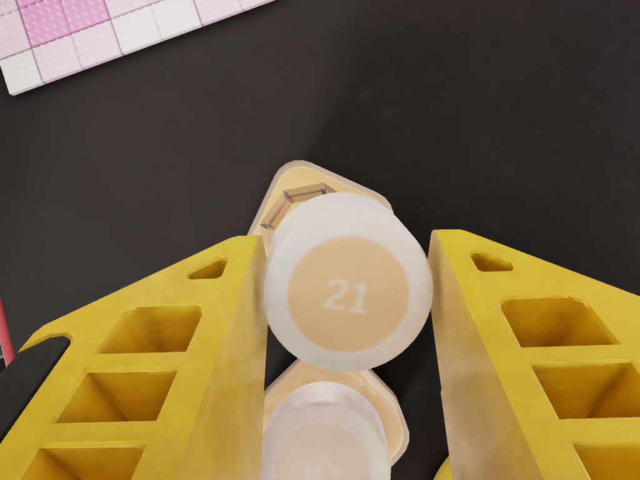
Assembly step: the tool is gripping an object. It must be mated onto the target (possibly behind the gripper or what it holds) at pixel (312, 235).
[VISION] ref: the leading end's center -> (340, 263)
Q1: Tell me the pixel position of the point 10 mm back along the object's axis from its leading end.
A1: (344, 279)
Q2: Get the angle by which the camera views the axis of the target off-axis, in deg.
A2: 4 degrees
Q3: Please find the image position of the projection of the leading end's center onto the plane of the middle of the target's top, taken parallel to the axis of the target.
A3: (340, 263)
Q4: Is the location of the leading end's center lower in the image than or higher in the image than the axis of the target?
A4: Lower
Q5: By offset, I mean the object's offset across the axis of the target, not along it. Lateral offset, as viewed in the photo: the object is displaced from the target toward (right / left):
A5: Right
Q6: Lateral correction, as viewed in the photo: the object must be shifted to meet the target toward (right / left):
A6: Left
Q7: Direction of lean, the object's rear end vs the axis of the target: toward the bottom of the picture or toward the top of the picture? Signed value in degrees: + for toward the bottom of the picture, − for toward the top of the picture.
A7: 15
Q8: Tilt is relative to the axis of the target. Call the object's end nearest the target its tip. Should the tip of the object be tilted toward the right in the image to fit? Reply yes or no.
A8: yes
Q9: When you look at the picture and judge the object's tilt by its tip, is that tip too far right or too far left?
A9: The tip is too far left.
